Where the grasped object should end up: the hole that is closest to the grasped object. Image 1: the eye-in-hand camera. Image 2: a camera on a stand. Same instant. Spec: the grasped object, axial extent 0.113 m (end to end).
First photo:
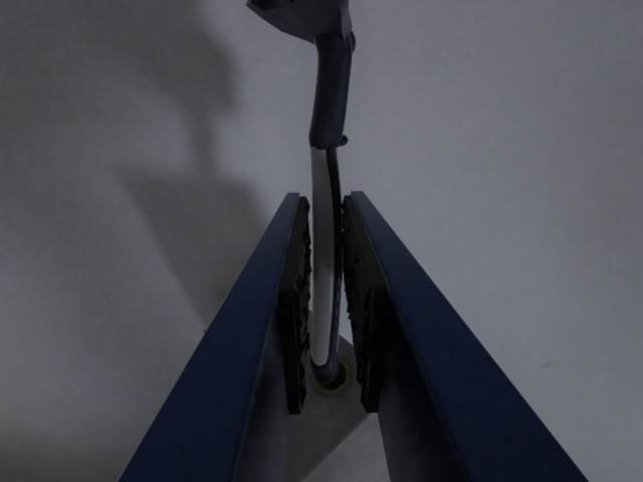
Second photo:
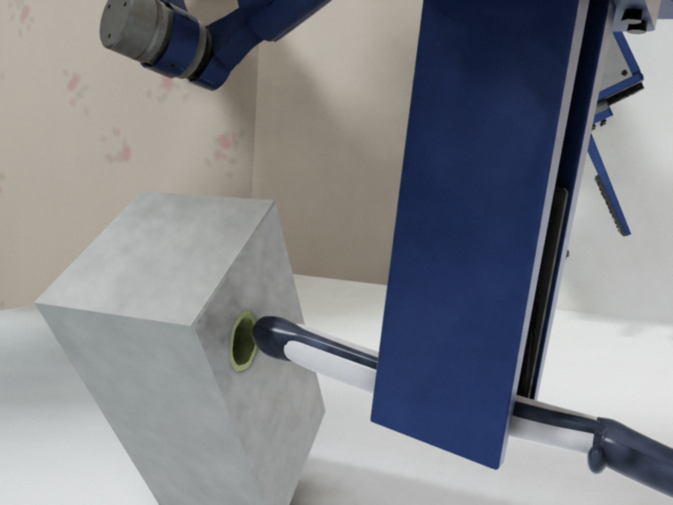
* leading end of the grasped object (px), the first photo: (324, 375)
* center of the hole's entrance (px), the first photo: (330, 374)
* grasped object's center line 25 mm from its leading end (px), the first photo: (324, 320)
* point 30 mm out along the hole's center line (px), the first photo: (309, 316)
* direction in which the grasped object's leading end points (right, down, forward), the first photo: [0.00, 0.91, 0.41]
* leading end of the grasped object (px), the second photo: (260, 332)
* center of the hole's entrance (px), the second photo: (244, 341)
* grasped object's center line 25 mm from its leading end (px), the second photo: (342, 358)
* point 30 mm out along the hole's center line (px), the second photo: (357, 358)
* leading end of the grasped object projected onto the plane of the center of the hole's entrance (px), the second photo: (247, 330)
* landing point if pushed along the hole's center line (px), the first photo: (326, 381)

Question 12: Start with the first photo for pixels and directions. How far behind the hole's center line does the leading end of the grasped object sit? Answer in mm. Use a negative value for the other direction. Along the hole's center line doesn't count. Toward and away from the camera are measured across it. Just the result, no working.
-1.9

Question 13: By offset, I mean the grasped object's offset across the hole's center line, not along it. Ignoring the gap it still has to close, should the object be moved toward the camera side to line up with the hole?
No

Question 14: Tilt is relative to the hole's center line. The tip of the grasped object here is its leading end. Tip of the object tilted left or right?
Left
